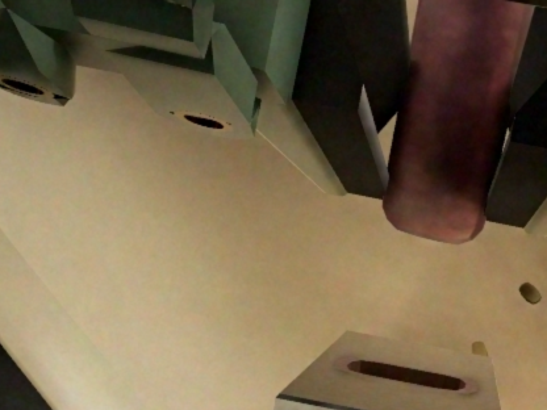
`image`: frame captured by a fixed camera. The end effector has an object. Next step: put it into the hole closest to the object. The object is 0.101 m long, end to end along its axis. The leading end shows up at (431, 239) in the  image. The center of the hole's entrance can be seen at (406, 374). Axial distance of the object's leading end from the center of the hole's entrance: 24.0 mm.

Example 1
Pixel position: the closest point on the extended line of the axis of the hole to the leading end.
(431, 240)

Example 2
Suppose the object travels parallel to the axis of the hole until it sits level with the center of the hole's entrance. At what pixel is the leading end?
(407, 371)

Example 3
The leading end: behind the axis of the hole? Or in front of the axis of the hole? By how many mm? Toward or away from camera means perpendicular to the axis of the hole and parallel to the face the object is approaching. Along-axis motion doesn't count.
behind, 2.6 mm

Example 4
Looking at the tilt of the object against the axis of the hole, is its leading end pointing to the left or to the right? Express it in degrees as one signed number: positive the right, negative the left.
-0.7
